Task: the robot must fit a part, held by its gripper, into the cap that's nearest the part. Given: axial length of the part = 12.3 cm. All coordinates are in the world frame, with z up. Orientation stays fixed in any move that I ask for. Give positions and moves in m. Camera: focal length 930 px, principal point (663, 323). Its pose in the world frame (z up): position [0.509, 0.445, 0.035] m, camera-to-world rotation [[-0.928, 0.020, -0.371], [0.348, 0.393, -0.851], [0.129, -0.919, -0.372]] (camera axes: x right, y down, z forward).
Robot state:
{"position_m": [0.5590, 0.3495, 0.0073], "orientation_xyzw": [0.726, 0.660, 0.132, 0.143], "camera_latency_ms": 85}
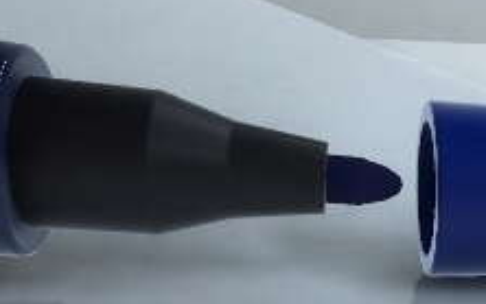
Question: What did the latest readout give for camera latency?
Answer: 85 ms
